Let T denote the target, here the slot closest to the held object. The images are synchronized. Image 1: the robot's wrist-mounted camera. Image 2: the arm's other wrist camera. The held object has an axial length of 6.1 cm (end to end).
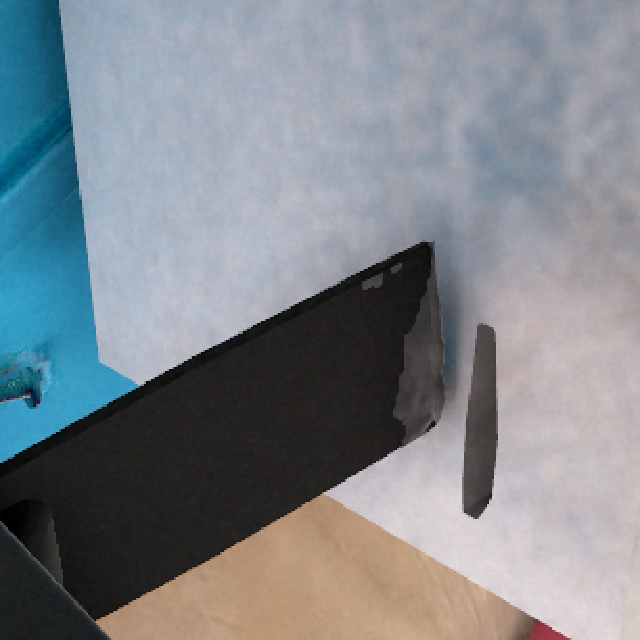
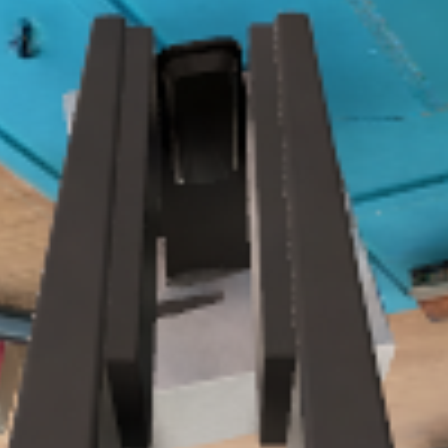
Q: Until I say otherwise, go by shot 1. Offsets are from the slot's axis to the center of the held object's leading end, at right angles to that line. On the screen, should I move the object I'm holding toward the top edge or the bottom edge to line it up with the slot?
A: bottom
